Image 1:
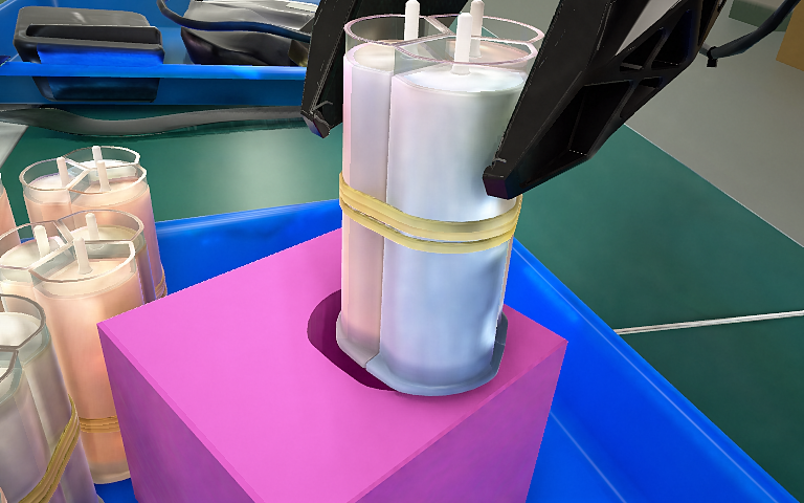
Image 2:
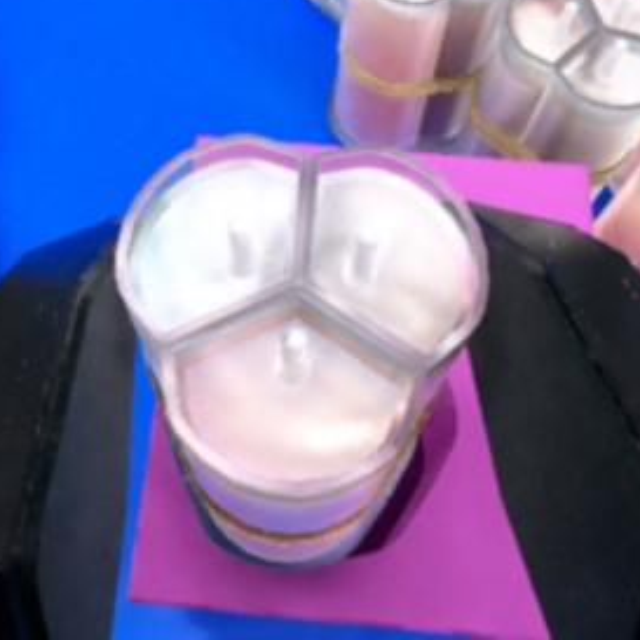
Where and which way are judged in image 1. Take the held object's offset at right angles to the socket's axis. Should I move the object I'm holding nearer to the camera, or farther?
I should move it farther.
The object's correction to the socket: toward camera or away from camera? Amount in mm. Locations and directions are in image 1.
Away from camera, 2.3 mm.
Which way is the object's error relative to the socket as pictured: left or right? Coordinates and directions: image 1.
Right
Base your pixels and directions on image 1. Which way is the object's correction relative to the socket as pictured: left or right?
Left
